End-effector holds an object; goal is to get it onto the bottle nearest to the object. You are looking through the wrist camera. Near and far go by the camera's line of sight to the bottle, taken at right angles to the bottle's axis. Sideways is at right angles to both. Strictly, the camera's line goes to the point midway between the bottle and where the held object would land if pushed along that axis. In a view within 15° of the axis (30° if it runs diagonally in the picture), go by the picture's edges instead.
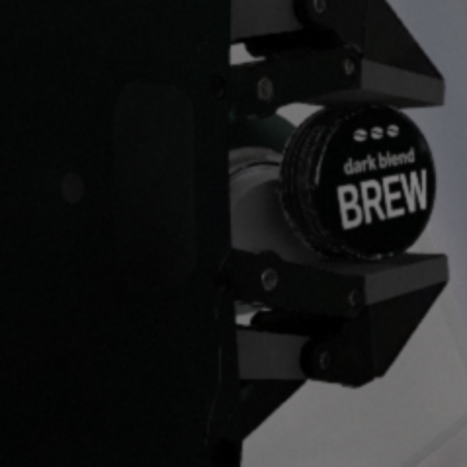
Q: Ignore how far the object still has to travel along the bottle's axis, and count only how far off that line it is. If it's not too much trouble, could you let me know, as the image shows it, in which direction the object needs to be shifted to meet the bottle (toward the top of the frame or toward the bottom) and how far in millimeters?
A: Toward the bottom of the frame, 20.9 mm
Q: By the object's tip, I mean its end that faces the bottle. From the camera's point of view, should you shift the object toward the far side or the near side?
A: The near side
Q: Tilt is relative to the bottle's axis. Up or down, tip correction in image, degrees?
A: Up 11°
